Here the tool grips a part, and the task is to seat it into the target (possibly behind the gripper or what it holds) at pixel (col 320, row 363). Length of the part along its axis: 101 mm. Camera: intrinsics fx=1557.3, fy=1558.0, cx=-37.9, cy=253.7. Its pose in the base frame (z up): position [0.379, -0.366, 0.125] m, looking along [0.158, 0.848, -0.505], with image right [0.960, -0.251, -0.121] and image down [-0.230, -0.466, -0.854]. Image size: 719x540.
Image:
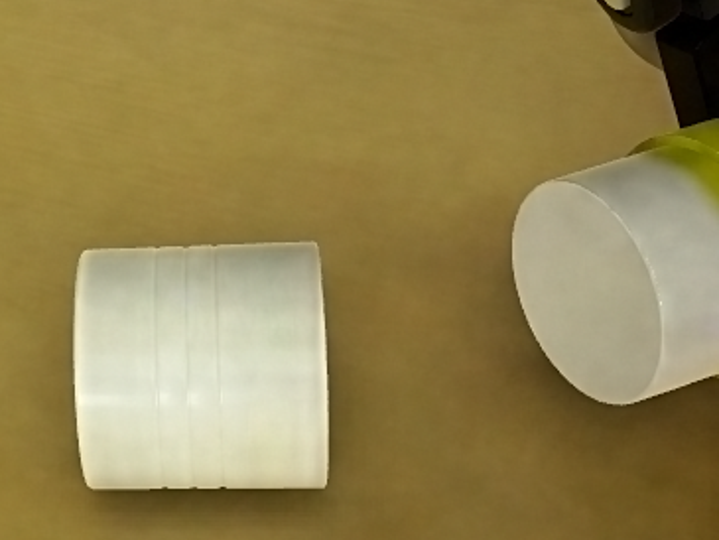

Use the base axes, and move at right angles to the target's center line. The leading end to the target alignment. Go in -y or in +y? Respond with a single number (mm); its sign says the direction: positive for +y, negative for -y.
-0.1
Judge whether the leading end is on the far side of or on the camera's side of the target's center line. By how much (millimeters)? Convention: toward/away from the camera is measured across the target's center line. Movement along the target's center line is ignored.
Unclear from this view: somewhere between 19.0 mm to the camera's side and 1.0 mm to the far side. A closer look or another angle would help.
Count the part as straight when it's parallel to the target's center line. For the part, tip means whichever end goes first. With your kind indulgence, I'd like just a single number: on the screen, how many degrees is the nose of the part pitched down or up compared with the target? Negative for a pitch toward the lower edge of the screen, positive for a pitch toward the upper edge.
-15°
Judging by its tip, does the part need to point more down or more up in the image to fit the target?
up
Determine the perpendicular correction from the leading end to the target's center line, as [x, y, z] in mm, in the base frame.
[-0.1, -0.1, -8.9]
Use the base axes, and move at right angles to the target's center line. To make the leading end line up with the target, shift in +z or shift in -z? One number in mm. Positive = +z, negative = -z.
-8.9
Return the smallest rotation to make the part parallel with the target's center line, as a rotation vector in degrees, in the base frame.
[0, 1, -26]
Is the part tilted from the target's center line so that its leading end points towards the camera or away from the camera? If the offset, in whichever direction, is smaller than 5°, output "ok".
Towards
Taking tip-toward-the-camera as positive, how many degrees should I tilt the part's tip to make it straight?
-22 degrees
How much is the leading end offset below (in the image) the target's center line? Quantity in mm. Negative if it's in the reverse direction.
-7.4
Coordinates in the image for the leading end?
[581, 293]
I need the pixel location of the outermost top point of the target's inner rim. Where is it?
[316, 250]
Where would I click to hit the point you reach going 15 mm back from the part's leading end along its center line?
[692, 257]
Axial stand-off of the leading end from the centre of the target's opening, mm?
29.0 mm
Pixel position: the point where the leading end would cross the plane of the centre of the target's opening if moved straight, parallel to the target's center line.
[320, 300]
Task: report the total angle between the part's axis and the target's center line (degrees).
26°
